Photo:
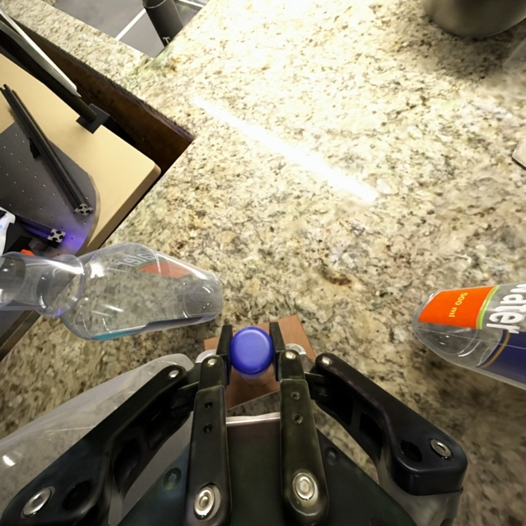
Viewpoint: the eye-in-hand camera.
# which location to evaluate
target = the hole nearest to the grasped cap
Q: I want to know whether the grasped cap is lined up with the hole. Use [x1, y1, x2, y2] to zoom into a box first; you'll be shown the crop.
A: [200, 310, 300, 410]
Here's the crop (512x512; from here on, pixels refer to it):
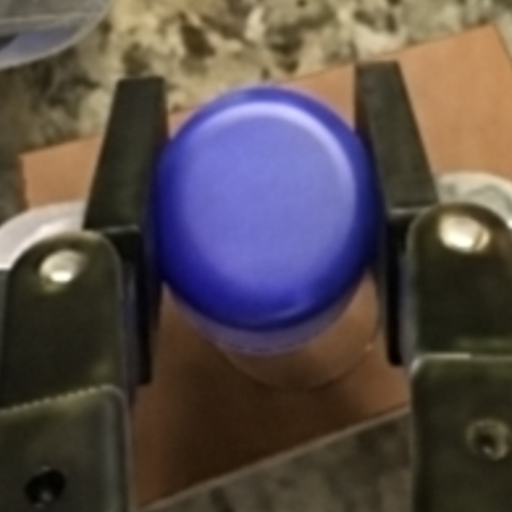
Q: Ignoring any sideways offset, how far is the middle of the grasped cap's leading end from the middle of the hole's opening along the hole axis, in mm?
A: Unclear when looking along the axis: about 25 to 45 mm. A look from the side would settle it.
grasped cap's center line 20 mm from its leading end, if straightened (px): x=271, y=191
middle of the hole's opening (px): x=295, y=277
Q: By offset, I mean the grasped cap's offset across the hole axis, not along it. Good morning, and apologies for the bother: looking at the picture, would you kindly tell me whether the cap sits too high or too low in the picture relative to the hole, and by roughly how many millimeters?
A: Too low, by 0.8 mm
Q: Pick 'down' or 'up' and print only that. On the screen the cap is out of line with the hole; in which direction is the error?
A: down
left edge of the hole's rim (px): x=200, y=275
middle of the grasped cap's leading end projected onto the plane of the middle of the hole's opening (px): x=257, y=281
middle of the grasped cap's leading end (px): x=265, y=231
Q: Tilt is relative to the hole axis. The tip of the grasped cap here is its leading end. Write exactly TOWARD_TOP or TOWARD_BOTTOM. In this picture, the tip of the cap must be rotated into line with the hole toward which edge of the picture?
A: TOWARD_BOTTOM
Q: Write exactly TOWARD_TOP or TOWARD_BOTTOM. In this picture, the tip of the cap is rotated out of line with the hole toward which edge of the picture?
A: TOWARD_TOP
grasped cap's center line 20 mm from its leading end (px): x=263, y=199
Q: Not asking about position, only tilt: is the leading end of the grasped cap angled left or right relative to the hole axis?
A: right
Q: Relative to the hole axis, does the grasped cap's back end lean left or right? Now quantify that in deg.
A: left, 3°
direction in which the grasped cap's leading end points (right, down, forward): [-0.04, 0.60, 0.80]
